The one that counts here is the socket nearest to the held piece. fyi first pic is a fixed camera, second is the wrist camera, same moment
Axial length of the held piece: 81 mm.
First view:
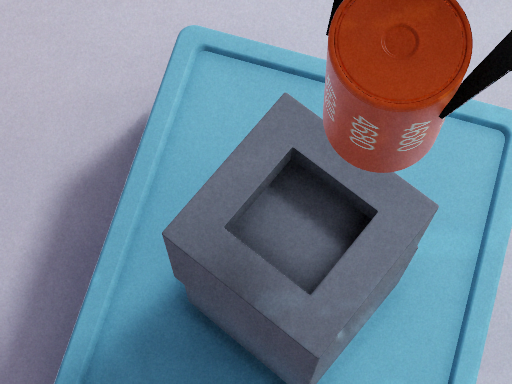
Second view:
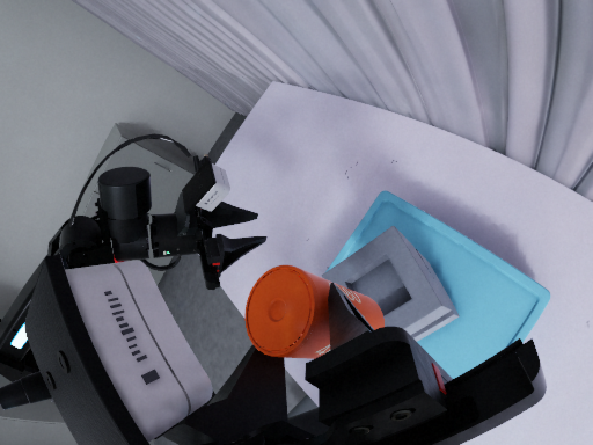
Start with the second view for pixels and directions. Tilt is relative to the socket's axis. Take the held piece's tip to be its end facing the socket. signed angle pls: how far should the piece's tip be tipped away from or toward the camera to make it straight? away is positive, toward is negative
+4°
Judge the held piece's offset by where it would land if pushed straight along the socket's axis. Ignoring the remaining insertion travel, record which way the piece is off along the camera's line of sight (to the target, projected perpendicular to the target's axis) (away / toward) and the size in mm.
Toward, 16 mm
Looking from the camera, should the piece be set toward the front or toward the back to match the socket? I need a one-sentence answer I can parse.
It should be set toward the back.
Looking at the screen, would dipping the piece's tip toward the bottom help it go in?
No
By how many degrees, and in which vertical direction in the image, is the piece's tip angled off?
3° down
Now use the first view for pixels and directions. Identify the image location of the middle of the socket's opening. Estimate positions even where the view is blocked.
x=301, y=219
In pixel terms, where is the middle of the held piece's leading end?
x=381, y=116
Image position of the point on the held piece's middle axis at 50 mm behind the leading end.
x=392, y=73
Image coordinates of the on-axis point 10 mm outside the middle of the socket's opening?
x=302, y=212
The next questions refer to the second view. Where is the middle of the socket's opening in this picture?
x=376, y=289
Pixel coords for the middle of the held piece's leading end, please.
x=354, y=326
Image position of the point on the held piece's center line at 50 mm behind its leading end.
x=312, y=318
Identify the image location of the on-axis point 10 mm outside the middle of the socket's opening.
x=372, y=288
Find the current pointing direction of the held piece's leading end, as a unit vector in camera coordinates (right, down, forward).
[0.62, 0.37, 0.69]
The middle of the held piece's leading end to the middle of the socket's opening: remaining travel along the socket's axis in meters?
0.069 m
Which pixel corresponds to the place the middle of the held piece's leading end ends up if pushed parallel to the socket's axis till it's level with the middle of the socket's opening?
x=385, y=327
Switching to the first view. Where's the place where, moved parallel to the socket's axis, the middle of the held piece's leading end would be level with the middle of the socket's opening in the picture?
x=363, y=174
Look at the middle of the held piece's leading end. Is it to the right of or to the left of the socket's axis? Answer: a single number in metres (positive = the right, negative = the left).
0.023
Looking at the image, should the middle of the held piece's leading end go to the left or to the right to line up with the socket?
left
